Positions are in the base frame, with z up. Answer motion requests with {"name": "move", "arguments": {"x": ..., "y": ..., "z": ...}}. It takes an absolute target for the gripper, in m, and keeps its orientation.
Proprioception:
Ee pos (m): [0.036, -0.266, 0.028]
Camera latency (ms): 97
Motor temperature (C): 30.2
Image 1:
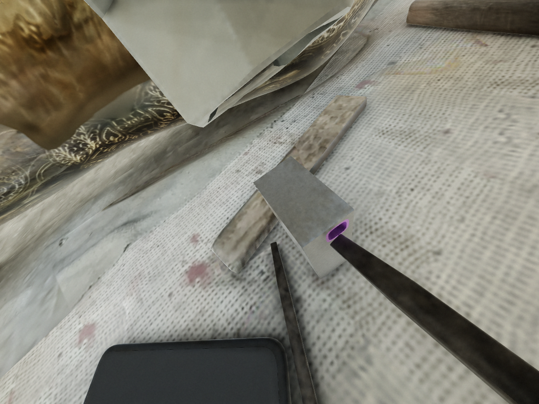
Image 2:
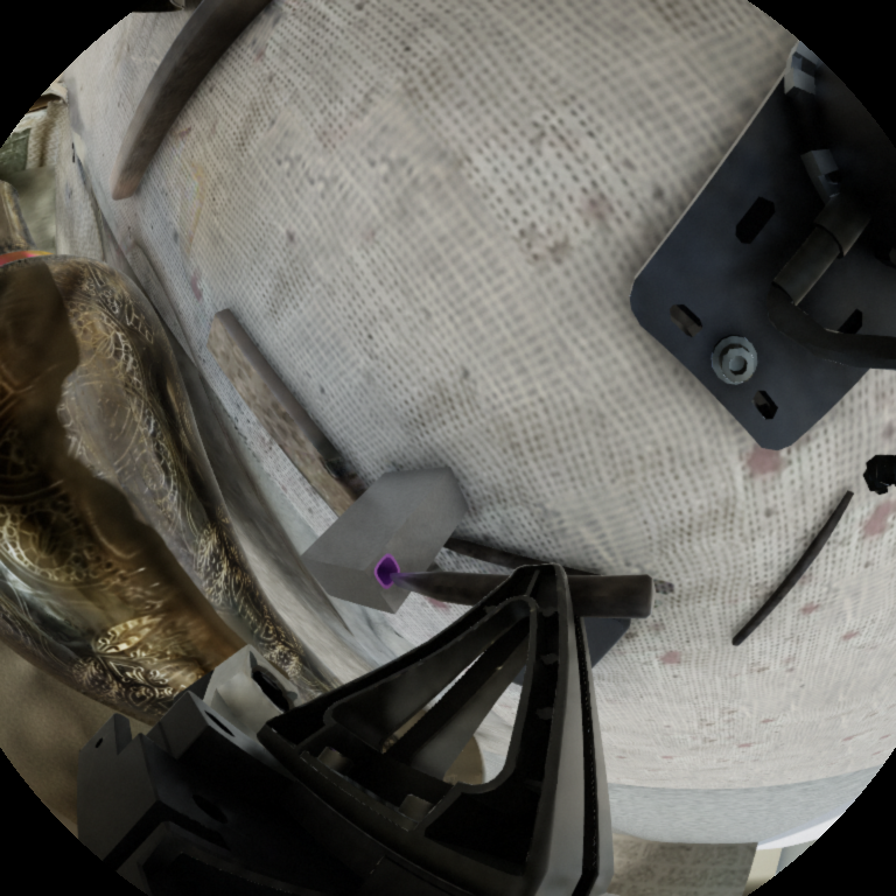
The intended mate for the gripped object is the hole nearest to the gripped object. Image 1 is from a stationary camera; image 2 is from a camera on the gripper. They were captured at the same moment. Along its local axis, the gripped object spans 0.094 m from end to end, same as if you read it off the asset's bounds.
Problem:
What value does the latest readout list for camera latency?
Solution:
97 ms
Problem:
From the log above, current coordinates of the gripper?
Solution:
[0.036, -0.266, 0.028]
